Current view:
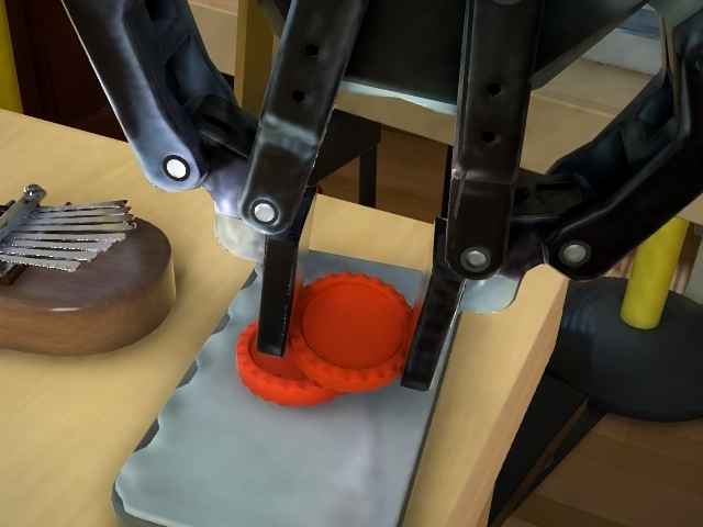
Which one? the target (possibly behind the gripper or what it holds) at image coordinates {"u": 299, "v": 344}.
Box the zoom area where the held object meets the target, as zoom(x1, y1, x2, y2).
zoom(220, 137, 610, 527)
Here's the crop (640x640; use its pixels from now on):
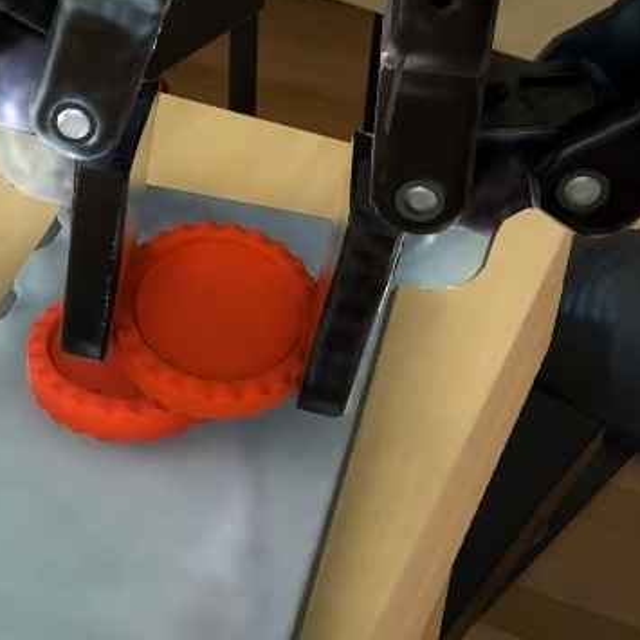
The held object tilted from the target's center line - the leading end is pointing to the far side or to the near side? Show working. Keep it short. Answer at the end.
If it were straight, the held object would be seen about 51° from end-on
It's seen about 34° from end-on
Its upper end leans 51 - 34 = 17° to the near side, so its leading end points to the far side
Final answer: far side
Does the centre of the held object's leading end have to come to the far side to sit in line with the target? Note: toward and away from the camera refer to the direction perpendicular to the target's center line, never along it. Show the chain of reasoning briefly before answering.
Leading end at (213, 328), target at (130, 340)
Gap along the axis ≈ 5.3 mm
Pushed straight on, it lands at (212, 355)
Its miss has a component of 13.7 px to the near side
Scale that way ≈ 4.19 px/mm
Offset = 13.7 / 4.19 = 3.3 mm
Final answer: yes
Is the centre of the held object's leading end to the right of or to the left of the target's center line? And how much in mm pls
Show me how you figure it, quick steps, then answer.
Leading end at (213, 328), target at (130, 340)
Gap along the axis ≈ 5.3 mm
Pushed straight on, it lands at (212, 355)
Its miss has a component of 82.2 px right
Scale that way ≈ 6.49 px/mm
Offset = 82.2 / 6.49 = 12.7 mm
Final answer: 12.7 mm right
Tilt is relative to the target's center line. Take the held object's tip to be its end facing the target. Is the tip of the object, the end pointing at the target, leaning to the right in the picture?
No
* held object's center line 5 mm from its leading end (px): (217, 310)
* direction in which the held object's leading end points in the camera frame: [-0.12, 0.61, 0.78]
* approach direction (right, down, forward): [-0.03, 0.83, 0.56]
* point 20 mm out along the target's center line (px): (130, 235)
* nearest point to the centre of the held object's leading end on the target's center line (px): (130, 313)
